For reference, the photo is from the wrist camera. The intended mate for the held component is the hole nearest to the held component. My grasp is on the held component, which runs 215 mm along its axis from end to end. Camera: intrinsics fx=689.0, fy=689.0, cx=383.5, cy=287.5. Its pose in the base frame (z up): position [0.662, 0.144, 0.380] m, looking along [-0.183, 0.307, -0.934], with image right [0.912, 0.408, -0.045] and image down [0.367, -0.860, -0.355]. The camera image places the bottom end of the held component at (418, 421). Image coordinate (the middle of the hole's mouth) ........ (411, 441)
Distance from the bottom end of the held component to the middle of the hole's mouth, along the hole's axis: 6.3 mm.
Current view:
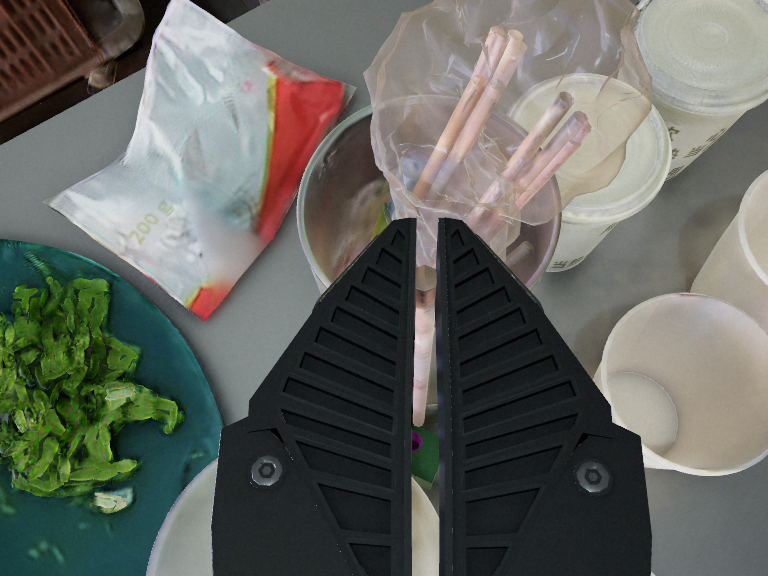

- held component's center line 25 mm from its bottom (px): (418, 414)
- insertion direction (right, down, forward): [0.04, 0.35, 0.93]
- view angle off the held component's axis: 7 deg
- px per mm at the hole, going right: 2.0
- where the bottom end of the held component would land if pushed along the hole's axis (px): (418, 423)
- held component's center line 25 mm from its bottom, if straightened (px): (418, 411)

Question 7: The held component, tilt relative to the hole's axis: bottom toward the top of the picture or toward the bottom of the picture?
up

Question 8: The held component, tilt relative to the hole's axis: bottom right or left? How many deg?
0 deg

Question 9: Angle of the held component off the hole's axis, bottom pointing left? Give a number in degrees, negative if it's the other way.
0

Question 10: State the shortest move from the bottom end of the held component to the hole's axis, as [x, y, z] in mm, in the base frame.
[0.4, -9.5, 0.0]

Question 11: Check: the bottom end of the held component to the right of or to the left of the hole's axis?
right

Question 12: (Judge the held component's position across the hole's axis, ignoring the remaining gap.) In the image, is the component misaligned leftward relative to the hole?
No

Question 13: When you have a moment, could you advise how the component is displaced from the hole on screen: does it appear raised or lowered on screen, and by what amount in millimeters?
Raised, 9 mm

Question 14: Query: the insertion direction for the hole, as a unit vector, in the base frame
[0.00, 0.00, -1.00]

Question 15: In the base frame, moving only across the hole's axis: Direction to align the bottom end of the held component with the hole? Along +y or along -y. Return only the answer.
-y
